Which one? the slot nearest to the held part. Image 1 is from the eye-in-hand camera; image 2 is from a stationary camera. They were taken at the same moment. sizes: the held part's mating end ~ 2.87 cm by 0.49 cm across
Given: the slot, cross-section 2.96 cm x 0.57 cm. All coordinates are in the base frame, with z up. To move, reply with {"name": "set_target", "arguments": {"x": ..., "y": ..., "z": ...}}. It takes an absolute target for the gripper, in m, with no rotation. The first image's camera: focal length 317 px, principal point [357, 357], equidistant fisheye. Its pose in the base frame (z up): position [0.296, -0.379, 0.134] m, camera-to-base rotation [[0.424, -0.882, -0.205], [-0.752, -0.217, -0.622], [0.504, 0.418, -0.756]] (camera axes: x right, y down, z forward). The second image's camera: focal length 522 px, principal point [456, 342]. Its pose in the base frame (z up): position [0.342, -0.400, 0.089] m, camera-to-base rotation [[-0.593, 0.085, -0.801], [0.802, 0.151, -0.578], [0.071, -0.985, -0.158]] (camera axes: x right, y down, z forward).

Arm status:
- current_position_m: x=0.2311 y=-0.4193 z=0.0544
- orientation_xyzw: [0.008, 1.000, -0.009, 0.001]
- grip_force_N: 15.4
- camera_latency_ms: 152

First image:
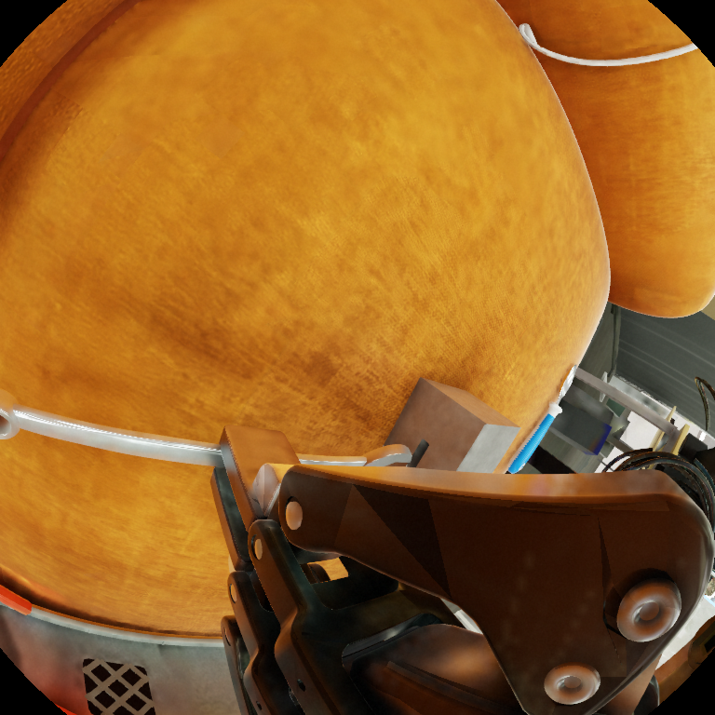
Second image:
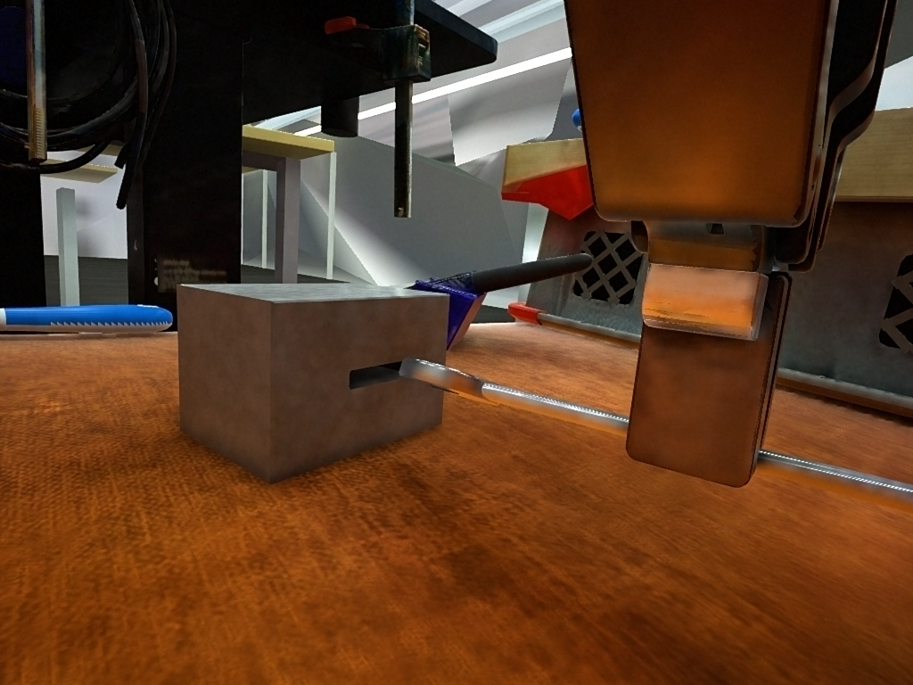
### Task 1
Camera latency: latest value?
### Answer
152 ms
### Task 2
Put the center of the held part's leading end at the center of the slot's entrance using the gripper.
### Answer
{"name": "set_target", "arguments": {"x": 0.2285, "y": -0.4332, "z": 0.0513}}
